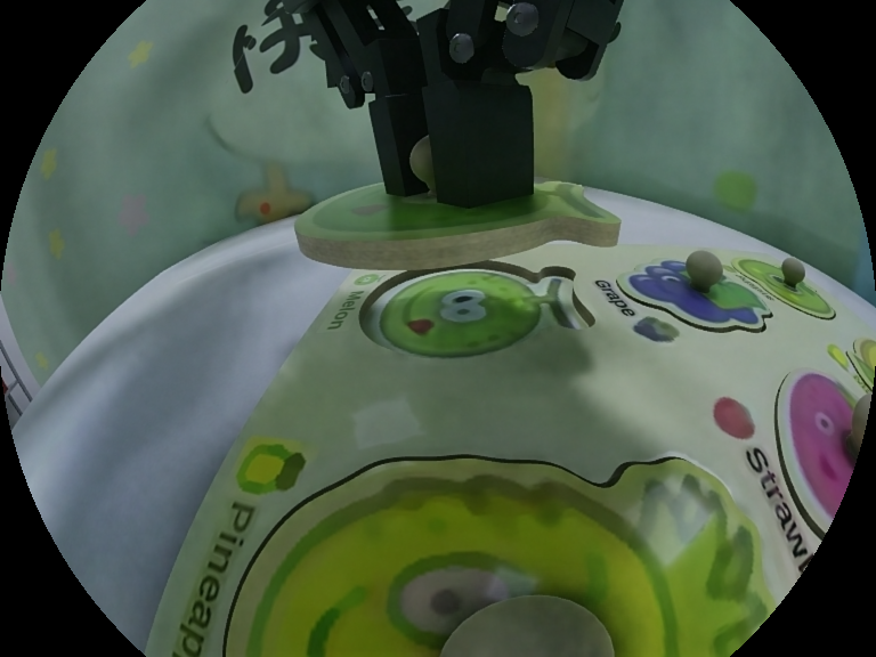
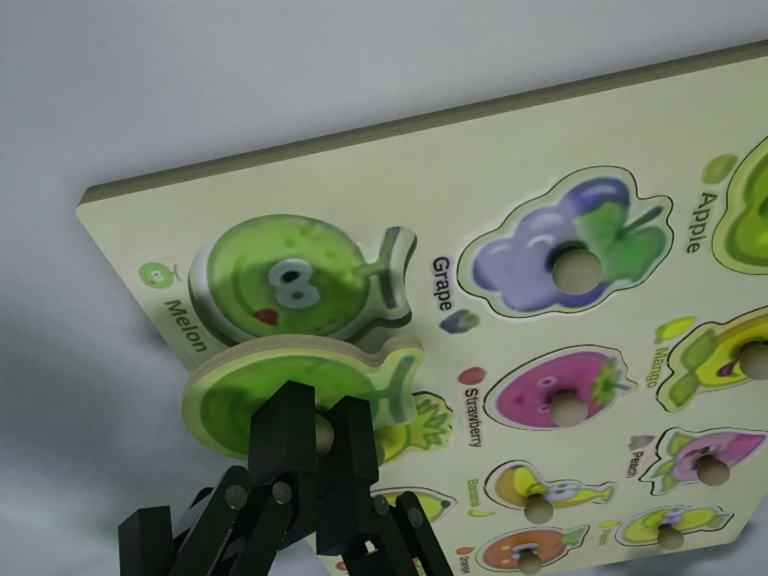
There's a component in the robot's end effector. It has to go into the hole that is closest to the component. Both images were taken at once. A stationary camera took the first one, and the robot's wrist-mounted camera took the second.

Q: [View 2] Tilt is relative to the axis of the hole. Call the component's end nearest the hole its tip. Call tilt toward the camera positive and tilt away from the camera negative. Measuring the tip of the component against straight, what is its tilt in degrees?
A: +4°

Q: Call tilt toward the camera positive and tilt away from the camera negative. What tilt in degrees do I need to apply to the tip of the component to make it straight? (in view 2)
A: -4°

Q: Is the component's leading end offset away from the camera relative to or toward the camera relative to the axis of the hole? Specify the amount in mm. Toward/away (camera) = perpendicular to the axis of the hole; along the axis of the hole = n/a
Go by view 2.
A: 12.4 mm away

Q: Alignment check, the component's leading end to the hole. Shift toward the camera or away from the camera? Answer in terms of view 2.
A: toward
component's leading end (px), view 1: [462, 209]
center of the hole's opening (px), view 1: [480, 291]
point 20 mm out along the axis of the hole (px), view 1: [476, 217]
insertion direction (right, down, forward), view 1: [0.11, 0.85, 0.52]
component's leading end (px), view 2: [313, 393]
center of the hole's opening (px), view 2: [312, 292]
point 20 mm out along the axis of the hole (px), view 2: [313, 349]
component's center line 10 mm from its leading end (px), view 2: [316, 428]
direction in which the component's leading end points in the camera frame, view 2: [-0.17, -0.73, 0.66]
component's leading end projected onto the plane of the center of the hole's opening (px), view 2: [312, 323]
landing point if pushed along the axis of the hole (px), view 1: [470, 314]
